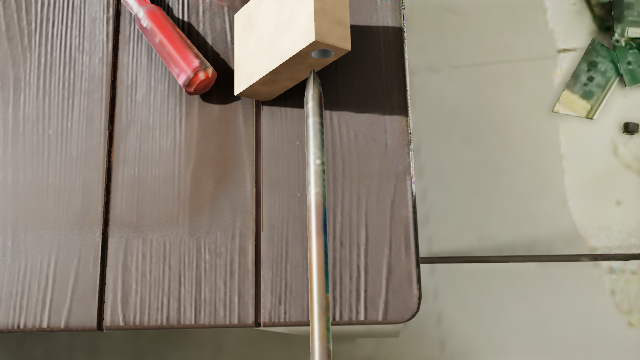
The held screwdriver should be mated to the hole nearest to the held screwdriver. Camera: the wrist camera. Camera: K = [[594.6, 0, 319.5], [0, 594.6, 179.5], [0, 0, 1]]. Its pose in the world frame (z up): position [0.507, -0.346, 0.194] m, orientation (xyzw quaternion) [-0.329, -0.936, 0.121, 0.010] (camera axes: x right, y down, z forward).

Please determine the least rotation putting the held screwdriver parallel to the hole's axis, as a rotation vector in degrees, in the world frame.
[-3, 2, 0]

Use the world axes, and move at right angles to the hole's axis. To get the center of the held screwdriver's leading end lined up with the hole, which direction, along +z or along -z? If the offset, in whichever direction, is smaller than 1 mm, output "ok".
-z

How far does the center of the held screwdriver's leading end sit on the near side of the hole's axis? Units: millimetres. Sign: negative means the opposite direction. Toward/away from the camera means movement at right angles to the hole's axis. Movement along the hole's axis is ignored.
1.7

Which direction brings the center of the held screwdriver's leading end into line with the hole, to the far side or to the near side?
Far side

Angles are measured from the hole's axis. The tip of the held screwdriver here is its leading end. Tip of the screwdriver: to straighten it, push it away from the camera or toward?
Toward

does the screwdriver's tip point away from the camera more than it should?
yes

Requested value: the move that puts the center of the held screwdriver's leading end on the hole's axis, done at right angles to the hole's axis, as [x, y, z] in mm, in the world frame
[-2.4, 1.8, -1.8]

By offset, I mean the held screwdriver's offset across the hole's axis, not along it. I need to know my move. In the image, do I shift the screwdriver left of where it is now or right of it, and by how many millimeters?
Right of it, 3.0 mm

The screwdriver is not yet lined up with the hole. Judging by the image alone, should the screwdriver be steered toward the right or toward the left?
Toward the right
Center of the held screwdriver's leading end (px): (313, 69)
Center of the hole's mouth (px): (322, 53)
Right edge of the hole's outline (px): (332, 53)
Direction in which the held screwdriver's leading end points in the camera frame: [-0.03, -0.95, 0.30]

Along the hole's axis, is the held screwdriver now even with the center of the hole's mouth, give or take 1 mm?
No
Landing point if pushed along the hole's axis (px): (312, 51)
